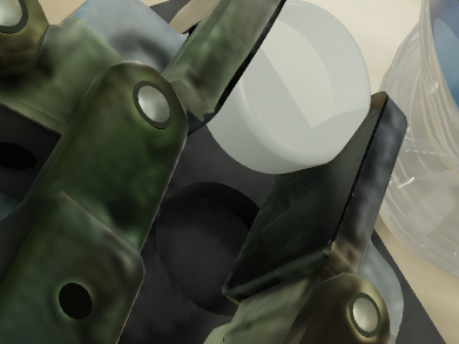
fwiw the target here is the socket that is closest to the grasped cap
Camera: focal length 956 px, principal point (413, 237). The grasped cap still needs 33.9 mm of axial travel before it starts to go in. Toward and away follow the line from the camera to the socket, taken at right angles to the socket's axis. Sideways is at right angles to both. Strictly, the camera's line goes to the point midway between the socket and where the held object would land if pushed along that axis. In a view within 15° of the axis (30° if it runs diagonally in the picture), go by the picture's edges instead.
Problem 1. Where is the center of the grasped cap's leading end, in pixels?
(269, 94)
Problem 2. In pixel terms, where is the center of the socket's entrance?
(221, 247)
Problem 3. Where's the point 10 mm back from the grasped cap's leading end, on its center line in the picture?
(304, 81)
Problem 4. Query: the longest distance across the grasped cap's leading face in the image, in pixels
163
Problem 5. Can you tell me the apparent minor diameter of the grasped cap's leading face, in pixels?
132
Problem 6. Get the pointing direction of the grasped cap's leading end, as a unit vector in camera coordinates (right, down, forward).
[-0.65, 0.08, 0.76]
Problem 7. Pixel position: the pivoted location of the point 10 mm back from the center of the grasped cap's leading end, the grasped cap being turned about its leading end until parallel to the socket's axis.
(305, 65)
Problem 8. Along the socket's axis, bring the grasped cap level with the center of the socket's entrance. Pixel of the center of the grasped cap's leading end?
(168, 176)
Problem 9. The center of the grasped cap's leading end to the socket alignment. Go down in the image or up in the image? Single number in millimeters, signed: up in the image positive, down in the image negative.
-16
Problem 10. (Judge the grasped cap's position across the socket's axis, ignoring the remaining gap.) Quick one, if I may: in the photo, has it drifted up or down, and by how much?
Up, 16 mm
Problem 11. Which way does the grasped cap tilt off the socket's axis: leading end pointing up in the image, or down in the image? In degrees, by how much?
11.2° up
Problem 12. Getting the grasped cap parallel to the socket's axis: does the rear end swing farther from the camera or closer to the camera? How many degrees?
10.8° farther
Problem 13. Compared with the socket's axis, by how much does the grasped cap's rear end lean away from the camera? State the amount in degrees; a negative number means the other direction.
-10.8
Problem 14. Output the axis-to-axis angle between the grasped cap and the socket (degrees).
15.5
